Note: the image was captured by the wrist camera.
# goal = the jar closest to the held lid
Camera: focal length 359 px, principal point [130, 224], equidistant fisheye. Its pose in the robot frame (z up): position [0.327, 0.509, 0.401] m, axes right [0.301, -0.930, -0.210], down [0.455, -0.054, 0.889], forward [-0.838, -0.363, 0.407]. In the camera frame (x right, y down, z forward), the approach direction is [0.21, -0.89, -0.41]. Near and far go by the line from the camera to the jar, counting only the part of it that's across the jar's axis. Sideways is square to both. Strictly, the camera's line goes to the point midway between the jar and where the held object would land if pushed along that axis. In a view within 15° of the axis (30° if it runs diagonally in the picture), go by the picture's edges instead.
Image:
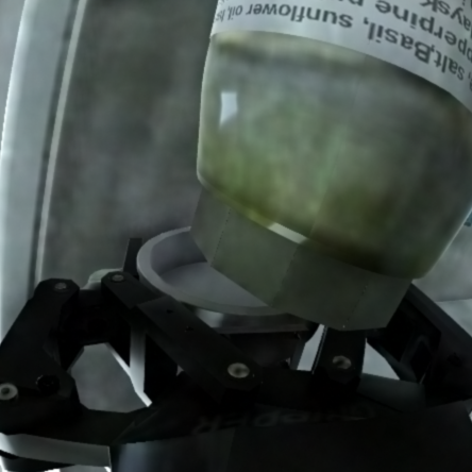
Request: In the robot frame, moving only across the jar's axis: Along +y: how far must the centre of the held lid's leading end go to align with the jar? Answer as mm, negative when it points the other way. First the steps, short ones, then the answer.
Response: Move right ≈ 19.4 mm, along [0.73, -0.68, 0.00]
Move to the far side ≈ -21.6 mm, along [-0.68, -0.73, 0.00]
y: 19.4 × -0.68 + -21.6 × -0.73 = 2.6 mm
Answer: +2.6
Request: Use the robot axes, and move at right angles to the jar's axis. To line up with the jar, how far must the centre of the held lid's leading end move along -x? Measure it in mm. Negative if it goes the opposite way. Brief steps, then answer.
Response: Move right ≈ 19.4 mm, along [0.73, -0.68, 0.00]
Move to the far side ≈ -21.6 mm, along [-0.68, -0.73, 0.00]
x: 19.4 × 0.73 + -21.6 × -0.68 = 28.8 mm
Answer: -28.8
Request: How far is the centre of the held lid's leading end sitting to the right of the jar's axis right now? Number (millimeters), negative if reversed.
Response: -19.4
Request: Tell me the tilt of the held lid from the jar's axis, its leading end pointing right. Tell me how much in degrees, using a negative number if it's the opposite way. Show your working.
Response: Leading end at [235, 259]
10 mm back along its center line: [232, 282]
If it were straight, that would be at [226, 281]
The difference has a component of 5.4 px right
At about 2.52 px/mm, that's 5.4 / 2.52 = 2.1 mm
Its rear end leans asin(2.1 / 10) = 12° that way, so its leading end points left
Answer: -12
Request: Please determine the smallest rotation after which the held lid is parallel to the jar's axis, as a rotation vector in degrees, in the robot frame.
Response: [-10, -8, 0]
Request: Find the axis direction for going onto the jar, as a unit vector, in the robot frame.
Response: [0.00, 0.00, -1.00]
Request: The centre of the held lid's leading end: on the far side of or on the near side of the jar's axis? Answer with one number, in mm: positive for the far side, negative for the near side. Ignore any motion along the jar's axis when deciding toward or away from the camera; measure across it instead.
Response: +21.6
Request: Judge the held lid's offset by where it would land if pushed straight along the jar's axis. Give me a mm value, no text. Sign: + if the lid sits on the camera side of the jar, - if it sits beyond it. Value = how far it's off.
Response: -21.6
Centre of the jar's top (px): [297, 259]
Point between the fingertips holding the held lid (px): [218, 251]
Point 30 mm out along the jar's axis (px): [259, 335]
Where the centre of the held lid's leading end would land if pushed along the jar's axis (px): [251, 217]
